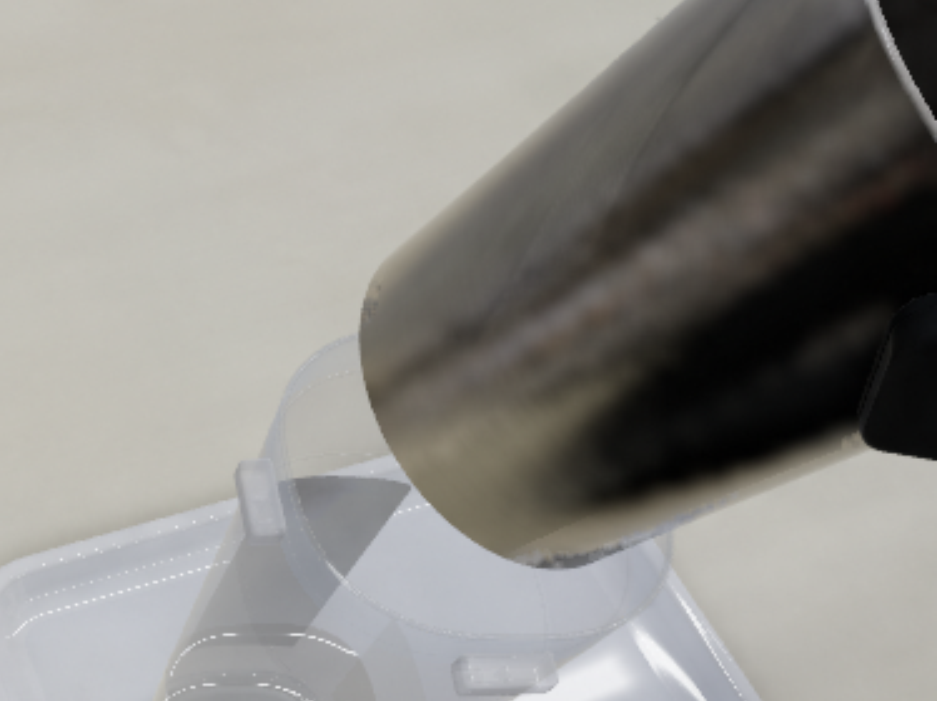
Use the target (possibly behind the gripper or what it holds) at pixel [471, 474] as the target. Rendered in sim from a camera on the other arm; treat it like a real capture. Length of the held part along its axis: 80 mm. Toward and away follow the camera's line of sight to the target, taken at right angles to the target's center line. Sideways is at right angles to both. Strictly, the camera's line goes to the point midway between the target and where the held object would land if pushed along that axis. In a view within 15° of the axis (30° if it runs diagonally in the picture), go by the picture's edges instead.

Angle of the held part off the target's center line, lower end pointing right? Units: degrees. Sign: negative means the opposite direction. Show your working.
Lower end at (511, 394)
50 mm back along its center line: (791, 222)
If it were straight, that would be at (688, 166)
The difference has a component of 118.7 px right
At about 7.32 px/mm, that's 118.7 / 7.32 = 16.2 mm
Its tail end leans asin(16.2 / 50) = 19° that way, so its lower end points left
Answer: -19
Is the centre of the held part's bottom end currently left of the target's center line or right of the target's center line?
left
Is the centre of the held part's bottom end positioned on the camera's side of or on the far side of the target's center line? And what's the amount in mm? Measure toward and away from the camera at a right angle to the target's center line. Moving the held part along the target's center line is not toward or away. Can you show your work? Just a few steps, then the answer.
Lower end at (511, 394), target at (471, 474)
Gap along the axis ≈ 18.6 mm
Pushed straight in, it lands at (464, 454)
Its miss has a component of 13.6 px away from the camera
Scale that way ≈ 3.89 px/mm
Offset = 13.6 / 3.89 = 3.5 mm
Answer: 3.5 mm to the far side
